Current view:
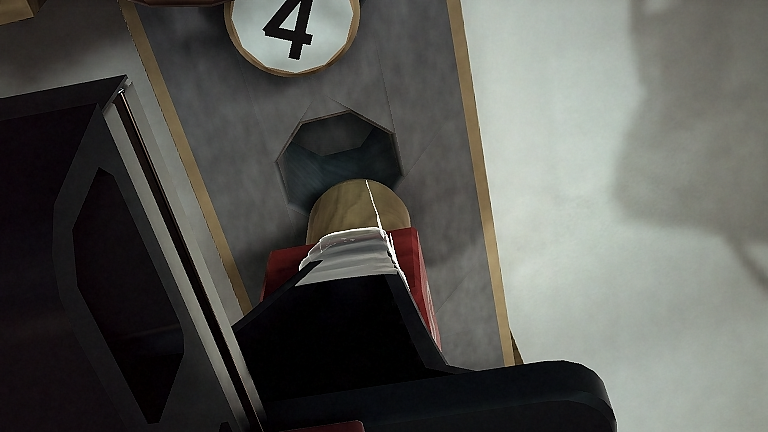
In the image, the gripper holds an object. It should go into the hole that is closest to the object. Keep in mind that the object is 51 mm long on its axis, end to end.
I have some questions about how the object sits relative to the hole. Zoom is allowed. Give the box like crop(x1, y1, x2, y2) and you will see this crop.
crop(160, 10, 510, 360)
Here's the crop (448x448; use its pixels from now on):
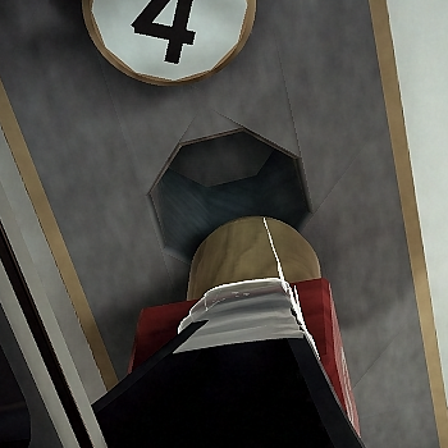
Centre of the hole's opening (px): (229, 205)
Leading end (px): (255, 264)
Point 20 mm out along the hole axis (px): (239, 264)
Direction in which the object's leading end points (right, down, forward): [-0.01, -0.54, 0.84]
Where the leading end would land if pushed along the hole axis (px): (254, 257)
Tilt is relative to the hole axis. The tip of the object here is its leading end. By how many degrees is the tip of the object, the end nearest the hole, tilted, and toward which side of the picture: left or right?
6.8° to the right
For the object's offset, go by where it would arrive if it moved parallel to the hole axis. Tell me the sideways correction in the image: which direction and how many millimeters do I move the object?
Left, 2.8 mm
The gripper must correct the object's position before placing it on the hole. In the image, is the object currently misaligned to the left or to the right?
To the right
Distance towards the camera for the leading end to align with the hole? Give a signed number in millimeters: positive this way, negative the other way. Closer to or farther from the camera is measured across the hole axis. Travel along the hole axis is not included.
12.1
